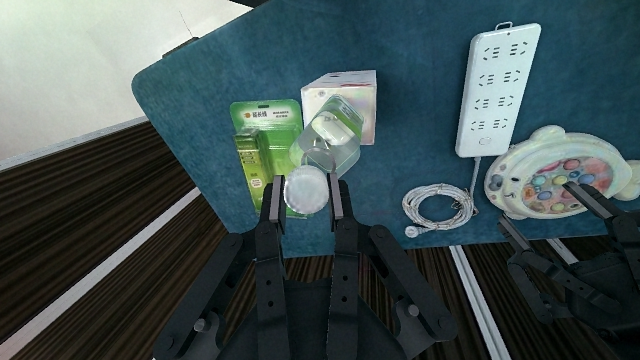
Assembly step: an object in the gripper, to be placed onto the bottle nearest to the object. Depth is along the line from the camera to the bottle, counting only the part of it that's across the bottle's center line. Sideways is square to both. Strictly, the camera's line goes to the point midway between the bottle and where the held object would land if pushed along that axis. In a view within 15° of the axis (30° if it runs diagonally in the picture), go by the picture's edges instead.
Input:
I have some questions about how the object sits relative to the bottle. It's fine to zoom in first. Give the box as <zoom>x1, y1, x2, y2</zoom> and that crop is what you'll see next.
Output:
<zoom>270, 120, 370, 220</zoom>
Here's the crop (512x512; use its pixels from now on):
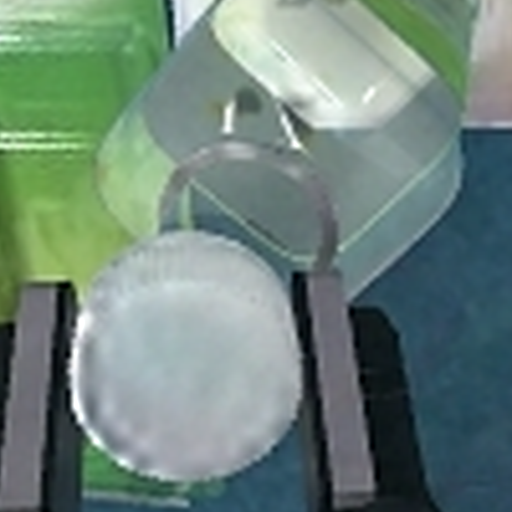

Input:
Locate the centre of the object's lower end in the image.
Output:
(187, 329)

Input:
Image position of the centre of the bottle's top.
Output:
(246, 229)

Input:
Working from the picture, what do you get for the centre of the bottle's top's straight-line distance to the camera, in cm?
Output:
19.2 cm

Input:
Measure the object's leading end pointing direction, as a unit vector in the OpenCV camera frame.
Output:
[-0.05, -0.44, 0.90]

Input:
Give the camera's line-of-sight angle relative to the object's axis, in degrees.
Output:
27.2

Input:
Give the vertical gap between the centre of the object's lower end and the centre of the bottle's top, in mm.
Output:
32.1

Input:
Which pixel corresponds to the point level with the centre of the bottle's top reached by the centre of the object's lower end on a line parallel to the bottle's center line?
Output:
(233, 230)

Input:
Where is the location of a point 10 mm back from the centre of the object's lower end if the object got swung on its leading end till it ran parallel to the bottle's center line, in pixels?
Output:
(169, 367)

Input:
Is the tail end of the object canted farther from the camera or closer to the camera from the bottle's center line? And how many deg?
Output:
11.2° closer

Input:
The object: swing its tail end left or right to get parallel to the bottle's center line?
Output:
left

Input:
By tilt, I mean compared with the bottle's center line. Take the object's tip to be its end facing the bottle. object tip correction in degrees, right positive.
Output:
11.2

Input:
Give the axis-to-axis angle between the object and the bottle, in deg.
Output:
15.8
